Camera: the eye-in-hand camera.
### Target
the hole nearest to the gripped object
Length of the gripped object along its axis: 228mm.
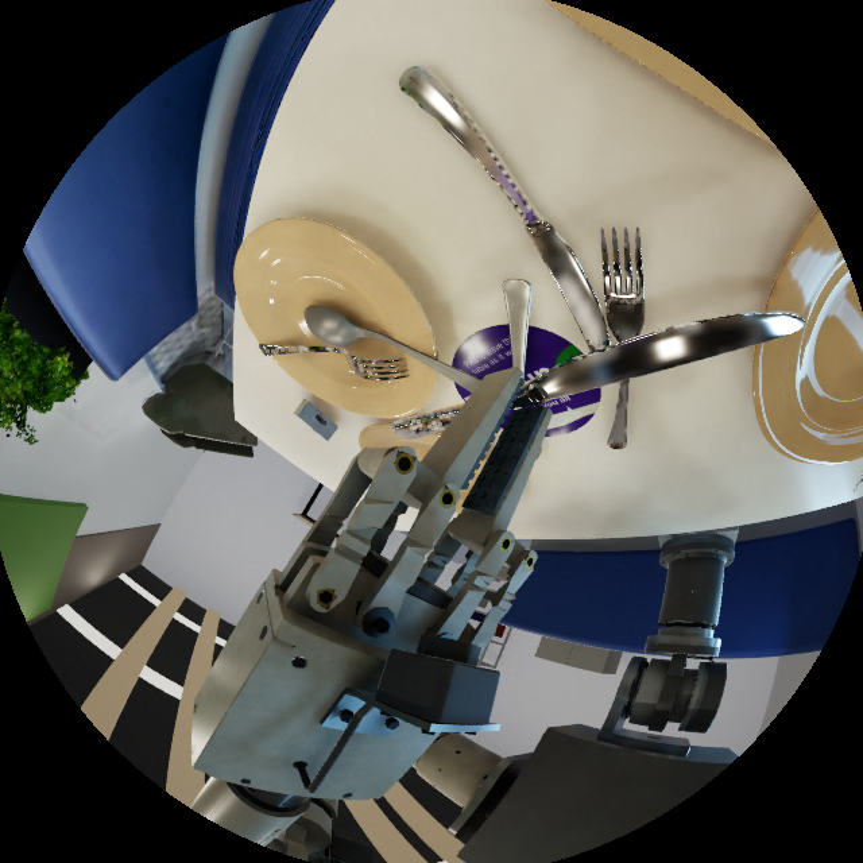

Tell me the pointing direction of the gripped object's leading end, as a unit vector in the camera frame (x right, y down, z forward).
[-0.61, 0.16, 0.77]
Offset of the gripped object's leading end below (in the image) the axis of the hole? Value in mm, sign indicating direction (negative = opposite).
-11.6
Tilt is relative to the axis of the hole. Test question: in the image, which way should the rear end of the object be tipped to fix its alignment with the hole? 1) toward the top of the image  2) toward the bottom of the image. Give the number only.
2
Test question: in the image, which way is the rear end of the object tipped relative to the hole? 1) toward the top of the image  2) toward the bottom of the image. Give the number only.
1
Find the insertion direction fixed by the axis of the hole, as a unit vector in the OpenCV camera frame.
[-0.56, -0.12, 0.82]
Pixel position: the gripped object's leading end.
(397, 432)
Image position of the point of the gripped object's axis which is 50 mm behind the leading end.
(444, 418)
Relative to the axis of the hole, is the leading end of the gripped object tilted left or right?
Left
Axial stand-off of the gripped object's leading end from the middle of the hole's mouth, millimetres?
Unclear from nearly end-on: roughly 194 to 238 mm. A look from the side would settle it.
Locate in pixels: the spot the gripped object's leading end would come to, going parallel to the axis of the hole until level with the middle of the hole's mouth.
(320, 412)
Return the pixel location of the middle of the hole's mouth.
(321, 420)
